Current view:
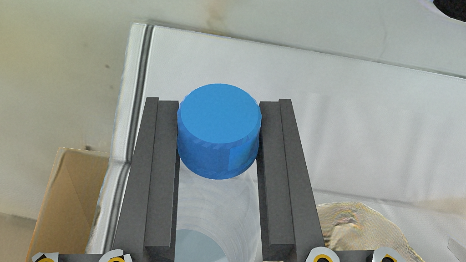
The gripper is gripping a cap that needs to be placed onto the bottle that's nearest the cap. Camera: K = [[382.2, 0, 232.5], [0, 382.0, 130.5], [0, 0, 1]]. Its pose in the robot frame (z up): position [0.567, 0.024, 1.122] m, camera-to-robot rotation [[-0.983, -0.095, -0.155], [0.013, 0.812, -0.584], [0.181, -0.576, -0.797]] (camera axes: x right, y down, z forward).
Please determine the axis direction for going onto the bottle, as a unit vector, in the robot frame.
[0.00, 0.00, -1.00]
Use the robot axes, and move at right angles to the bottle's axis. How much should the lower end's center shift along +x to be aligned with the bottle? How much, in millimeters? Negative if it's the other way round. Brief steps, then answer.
Move right ≈ 2.0 mm, along [-0.98, 0.22, 0.00]
Move to the far side ≈ 2.0 mm, along [-0.22, -0.98, 0.00]
x: 2.0 × -0.98 + 2.0 × -0.22 = -2.4 mm
Answer: -2.4
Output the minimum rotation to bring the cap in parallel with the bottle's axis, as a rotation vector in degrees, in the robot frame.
[-1, -7, 0]
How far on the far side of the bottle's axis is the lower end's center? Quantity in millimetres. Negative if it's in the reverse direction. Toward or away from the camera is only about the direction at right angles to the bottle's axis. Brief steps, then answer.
Lower end at (218, 144), bottle at (220, 153)
Gap along the axis ≈ 9.1 mm
Pushed straight on, it lands at (214, 156)
Its miss has a component of 3.8 px to the near side
Scale that way ≈ 1.97 px/mm
Offset = 3.8 / 1.97 = 1.9 mm
Answer: -1.9
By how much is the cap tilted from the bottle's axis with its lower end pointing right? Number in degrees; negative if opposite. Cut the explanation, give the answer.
7
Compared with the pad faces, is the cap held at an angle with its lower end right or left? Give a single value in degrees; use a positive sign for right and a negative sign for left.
0
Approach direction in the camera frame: [-0.18, 0.58, 0.80]
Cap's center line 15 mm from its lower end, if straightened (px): (224, 122)
